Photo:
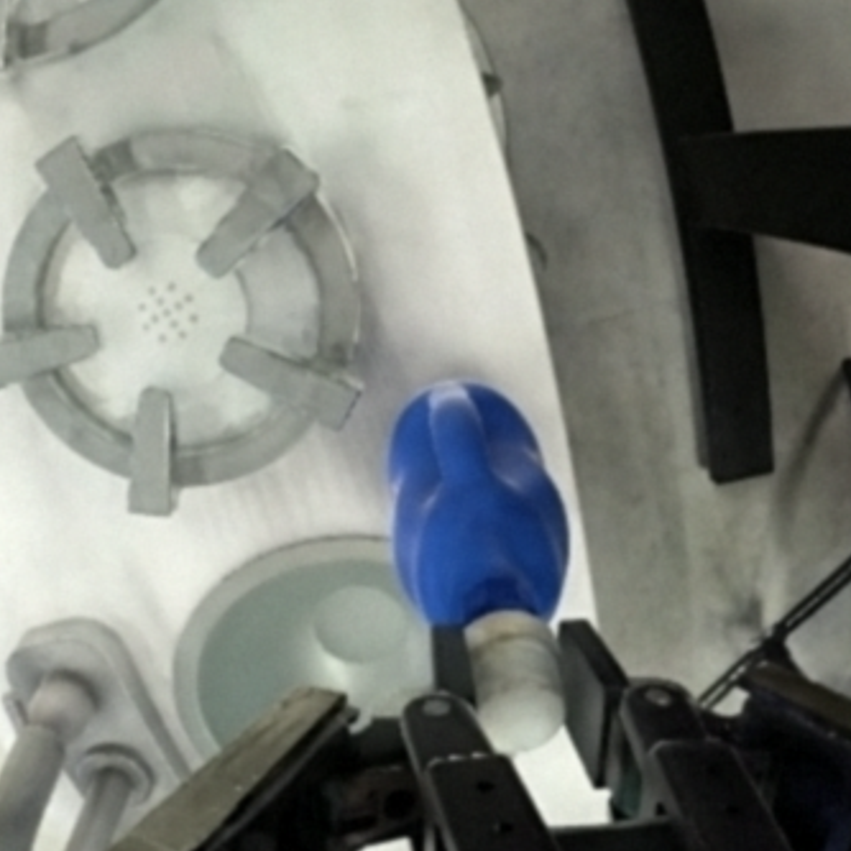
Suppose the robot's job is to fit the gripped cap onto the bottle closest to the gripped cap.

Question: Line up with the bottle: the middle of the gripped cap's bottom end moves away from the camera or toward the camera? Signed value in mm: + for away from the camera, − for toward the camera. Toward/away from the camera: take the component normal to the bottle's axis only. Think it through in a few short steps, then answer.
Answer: Leading end at [505, 655], bottle at [500, 627]
Gap along the axis ≈ 15.0 mm
Pushed straight on, it lands at [497, 620]
Its miss has a component of 7.4 px toward the camera
Scale that way ≈ 3.37 px/mm
Offset = 7.4 / 3.37 = 2.2 mm
So: 2.2
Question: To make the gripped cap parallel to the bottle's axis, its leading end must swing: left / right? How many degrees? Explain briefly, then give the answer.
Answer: Leading end at [505, 655]
20 mm back along its center line: [518, 709]
If it were straight, that would be at [517, 709]
The difference has a component of 0.9 px right
At about 4.76 px/mm, that's 0.9 / 4.76 = 0.2 mm
Its back end leans asin(0.2 / 20) = 1° that way, so its leading end points left
So: Right, 1 degree
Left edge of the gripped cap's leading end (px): [453, 666]
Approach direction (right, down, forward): [0.02, -0.50, 0.86]
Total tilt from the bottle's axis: 1 degree
